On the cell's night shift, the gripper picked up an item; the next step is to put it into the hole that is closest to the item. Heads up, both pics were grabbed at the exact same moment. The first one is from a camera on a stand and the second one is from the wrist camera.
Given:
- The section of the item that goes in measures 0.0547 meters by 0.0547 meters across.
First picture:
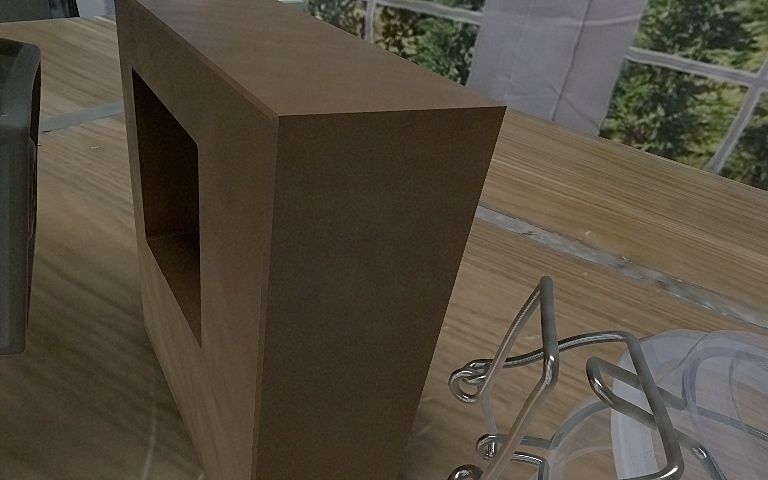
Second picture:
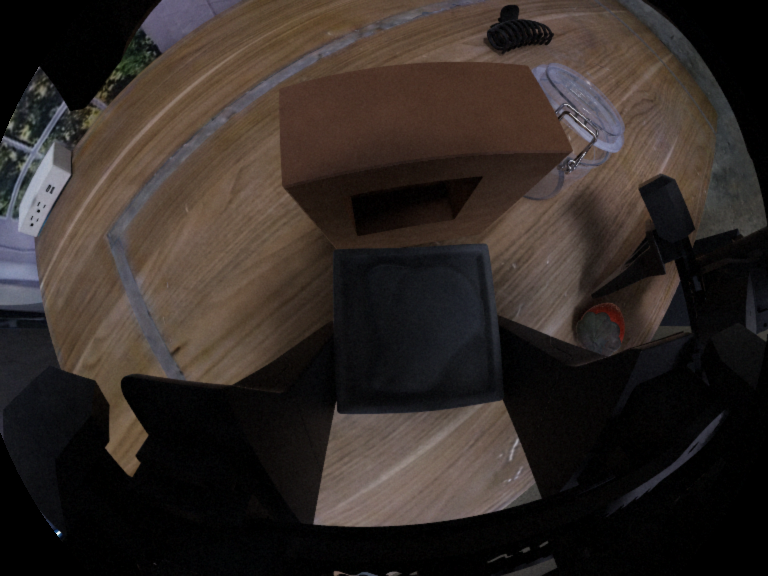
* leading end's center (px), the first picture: (35, 190)
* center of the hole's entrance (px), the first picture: (165, 204)
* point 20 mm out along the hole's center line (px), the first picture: (78, 215)
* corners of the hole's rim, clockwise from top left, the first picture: (131, 65), (197, 145), (201, 351), (145, 240)
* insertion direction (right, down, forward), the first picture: [0.81, -0.18, 0.56]
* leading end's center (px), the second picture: (407, 268)
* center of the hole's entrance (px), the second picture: (410, 210)
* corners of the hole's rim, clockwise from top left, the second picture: (340, 197), (483, 176), (454, 219), (357, 236)
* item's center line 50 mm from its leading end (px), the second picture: (414, 386)
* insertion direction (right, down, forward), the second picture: [-0.18, -0.98, 0.08]
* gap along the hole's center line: 27.3 mm
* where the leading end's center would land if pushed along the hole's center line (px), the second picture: (395, 209)
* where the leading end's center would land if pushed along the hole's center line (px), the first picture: (157, 178)

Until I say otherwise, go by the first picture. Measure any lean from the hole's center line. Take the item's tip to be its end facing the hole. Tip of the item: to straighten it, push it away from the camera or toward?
Away

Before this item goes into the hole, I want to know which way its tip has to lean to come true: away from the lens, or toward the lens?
Away from the lens

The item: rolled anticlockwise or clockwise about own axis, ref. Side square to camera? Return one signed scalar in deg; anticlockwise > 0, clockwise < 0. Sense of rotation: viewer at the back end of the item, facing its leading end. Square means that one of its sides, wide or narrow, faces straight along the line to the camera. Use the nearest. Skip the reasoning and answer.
-28

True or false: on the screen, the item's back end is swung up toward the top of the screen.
True

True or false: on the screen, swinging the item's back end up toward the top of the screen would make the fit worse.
True

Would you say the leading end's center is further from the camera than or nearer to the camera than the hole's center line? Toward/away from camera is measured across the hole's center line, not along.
further

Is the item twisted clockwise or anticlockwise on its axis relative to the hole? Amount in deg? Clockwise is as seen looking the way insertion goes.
clockwise, 1°

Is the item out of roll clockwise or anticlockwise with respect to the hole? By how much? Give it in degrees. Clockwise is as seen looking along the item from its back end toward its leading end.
clockwise, 1°
